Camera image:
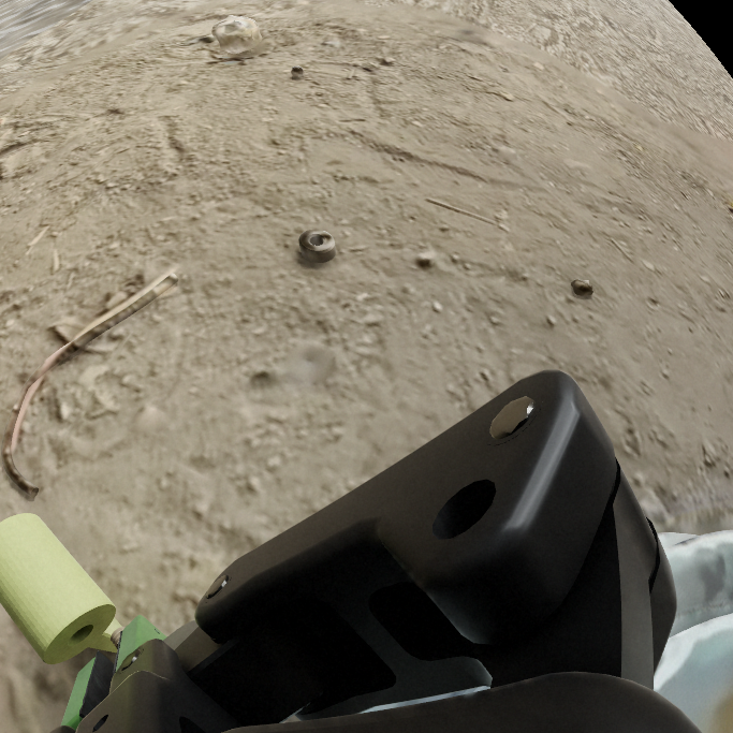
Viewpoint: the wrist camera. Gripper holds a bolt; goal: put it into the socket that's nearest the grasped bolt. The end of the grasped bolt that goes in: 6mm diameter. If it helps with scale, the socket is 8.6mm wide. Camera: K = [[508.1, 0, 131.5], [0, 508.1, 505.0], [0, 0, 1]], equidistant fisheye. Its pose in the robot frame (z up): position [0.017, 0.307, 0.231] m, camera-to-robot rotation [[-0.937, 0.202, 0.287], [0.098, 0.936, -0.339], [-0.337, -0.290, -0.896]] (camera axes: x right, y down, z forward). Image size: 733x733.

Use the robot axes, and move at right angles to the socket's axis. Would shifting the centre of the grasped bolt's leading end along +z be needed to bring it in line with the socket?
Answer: Yes

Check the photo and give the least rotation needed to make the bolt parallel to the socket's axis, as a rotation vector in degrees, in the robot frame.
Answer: [-9, -7, 1]

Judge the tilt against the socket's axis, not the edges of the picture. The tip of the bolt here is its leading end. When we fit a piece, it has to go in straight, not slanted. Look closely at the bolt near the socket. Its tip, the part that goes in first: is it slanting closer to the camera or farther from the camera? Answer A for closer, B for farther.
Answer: B

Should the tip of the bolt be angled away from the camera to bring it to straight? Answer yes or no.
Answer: no

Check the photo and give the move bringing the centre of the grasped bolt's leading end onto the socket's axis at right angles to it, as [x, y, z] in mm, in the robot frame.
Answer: [5.9, 4.3, 4.9]

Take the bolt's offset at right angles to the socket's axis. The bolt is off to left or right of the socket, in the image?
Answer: Right

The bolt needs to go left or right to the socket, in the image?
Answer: Left

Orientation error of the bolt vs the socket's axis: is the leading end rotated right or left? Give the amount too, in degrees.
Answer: Right, 4°

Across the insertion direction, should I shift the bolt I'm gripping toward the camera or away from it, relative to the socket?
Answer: I should shift it toward the camera.

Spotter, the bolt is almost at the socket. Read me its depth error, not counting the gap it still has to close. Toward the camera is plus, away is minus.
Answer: -2.8 mm

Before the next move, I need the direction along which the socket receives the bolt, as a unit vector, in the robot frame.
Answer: [0.59, -0.81, 0.00]
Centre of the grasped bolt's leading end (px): (118, 632)
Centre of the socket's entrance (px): (80, 635)
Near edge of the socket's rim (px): (76, 631)
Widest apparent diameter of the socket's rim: 32 px
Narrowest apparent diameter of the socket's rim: 10 px
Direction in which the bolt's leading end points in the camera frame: [-0.54, -0.58, 0.61]
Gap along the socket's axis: 5.4 mm
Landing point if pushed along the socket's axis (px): (106, 618)
